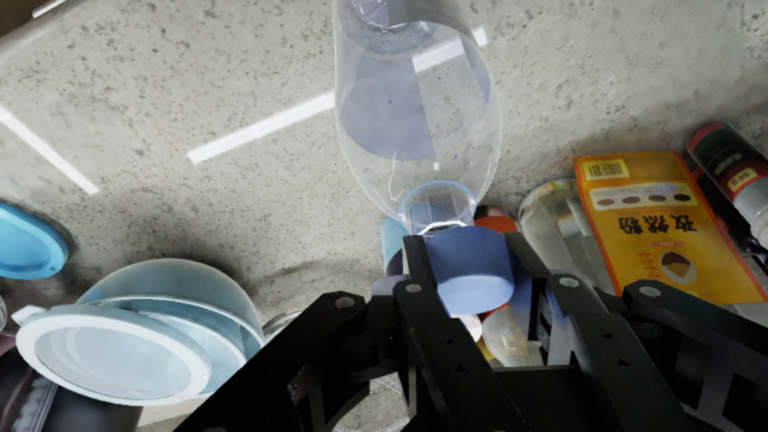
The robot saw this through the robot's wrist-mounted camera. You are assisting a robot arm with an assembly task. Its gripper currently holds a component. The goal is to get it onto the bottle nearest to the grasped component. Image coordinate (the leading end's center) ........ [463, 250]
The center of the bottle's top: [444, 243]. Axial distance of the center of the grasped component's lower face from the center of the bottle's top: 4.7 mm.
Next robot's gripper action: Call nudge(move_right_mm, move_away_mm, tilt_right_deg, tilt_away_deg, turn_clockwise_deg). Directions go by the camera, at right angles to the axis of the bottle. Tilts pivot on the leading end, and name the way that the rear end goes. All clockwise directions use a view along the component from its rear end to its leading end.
nudge(-5.9, -0.2, 4, -7, 0)

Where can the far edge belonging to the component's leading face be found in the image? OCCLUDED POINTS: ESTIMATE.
[467, 270]

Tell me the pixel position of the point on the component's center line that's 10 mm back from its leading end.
[466, 274]

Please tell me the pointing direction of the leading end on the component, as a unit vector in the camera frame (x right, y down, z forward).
[-0.03, -0.79, 0.61]

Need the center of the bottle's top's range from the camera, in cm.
17.3 cm

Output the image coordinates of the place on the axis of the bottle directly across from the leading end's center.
[446, 253]

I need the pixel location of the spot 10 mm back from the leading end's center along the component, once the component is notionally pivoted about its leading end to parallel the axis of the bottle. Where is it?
[468, 272]

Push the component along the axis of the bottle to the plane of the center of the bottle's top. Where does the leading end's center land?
[460, 240]

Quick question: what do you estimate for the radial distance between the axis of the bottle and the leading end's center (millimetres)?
5.9
